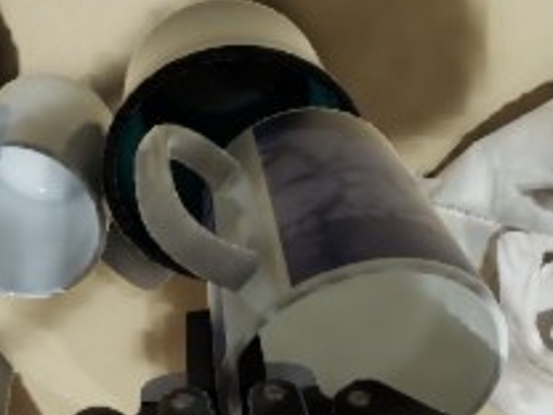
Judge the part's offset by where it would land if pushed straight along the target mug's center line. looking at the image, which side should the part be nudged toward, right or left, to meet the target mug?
left

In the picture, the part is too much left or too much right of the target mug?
Too much right

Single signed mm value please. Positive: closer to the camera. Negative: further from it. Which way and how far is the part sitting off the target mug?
-7

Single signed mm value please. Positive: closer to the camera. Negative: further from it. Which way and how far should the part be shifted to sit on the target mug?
7
